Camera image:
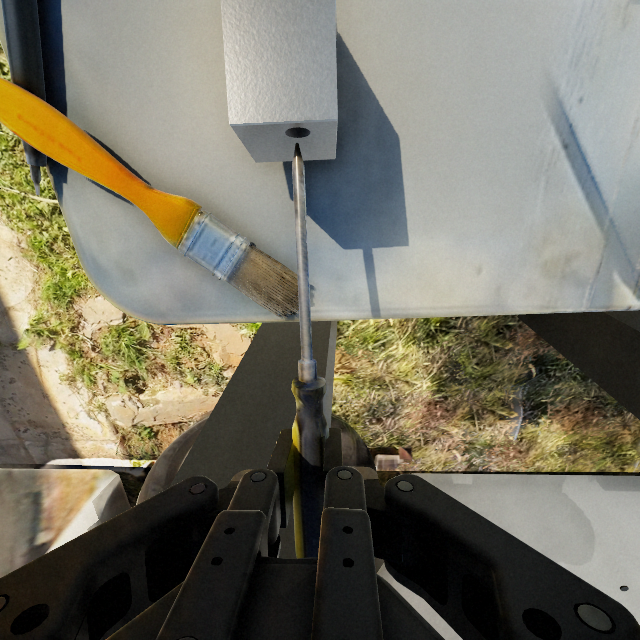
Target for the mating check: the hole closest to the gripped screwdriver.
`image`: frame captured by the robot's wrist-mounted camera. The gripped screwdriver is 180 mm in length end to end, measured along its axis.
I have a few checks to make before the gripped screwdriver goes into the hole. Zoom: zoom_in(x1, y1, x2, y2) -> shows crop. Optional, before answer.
zoom_in(240, 80, 360, 200)
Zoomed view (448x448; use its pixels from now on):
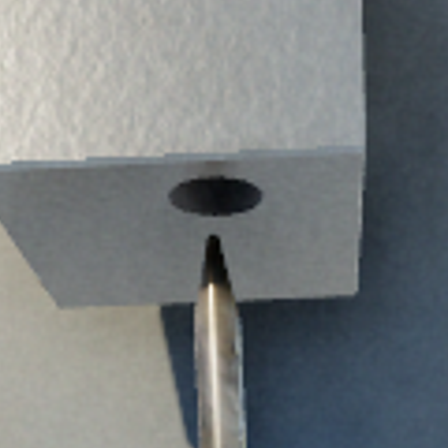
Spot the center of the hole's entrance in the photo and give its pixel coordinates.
(215, 197)
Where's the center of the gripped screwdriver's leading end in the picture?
(213, 236)
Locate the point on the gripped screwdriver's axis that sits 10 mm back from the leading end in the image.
(217, 341)
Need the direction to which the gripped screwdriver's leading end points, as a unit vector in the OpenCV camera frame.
[-0.03, -0.99, -0.17]
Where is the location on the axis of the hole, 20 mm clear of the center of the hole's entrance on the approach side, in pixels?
(224, 414)
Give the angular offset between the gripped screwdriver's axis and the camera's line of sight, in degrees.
72°
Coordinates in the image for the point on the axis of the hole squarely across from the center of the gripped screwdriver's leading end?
(216, 214)
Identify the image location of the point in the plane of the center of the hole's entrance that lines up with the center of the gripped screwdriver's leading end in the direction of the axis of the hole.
(212, 219)
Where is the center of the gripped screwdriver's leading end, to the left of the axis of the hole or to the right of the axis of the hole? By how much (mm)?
Left, 0.4 mm
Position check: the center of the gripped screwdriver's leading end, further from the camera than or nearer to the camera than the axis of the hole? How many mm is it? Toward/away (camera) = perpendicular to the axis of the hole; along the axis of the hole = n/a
Further, 5.6 mm
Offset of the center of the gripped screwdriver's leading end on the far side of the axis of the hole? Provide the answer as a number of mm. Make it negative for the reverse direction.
5.6
